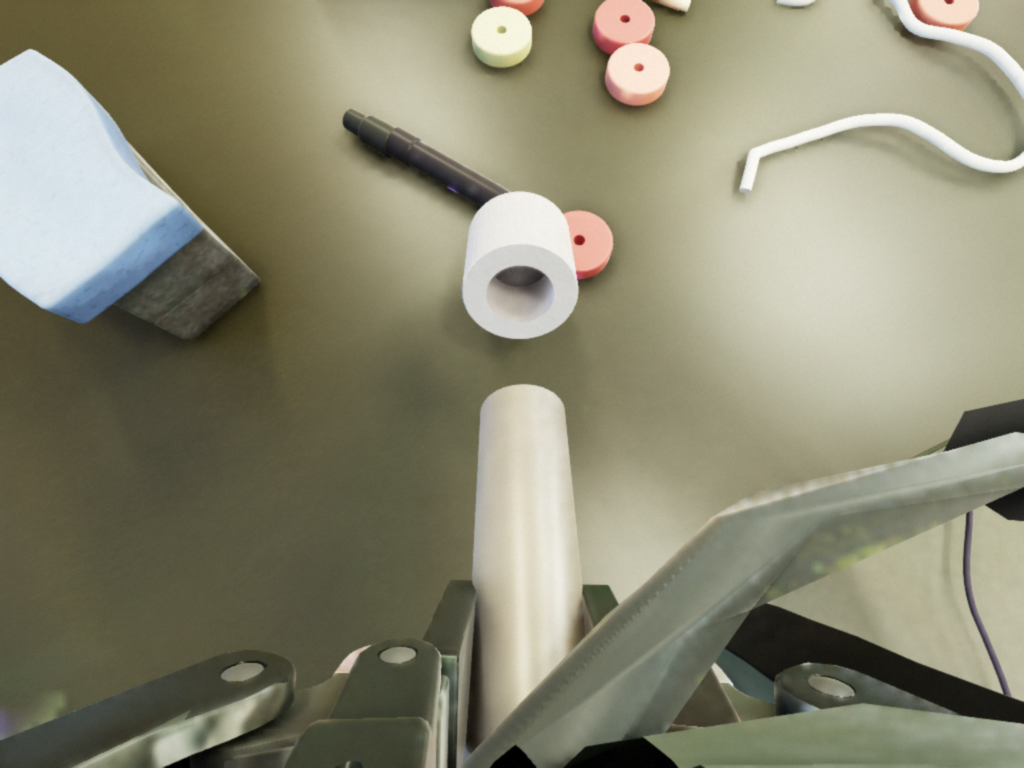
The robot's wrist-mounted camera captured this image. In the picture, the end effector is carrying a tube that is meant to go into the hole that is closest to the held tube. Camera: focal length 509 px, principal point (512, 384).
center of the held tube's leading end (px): (522, 413)
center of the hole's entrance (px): (520, 295)
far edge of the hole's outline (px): (520, 322)
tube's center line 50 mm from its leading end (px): (526, 583)
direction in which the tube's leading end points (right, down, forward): [0.00, -0.72, 0.69]
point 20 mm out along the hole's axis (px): (520, 326)
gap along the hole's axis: 71 mm
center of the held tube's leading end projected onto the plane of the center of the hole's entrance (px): (519, 276)
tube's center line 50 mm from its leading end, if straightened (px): (526, 582)
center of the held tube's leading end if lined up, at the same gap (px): (523, 432)
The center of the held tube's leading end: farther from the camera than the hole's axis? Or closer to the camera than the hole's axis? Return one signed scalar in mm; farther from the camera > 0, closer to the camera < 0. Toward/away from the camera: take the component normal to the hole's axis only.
-9
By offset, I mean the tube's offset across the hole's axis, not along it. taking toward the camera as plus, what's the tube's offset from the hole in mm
+9 mm
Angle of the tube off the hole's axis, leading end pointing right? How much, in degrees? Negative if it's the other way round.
-0.1
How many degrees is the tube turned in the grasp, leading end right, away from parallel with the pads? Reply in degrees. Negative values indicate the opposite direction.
-1.7
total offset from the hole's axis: 9 mm
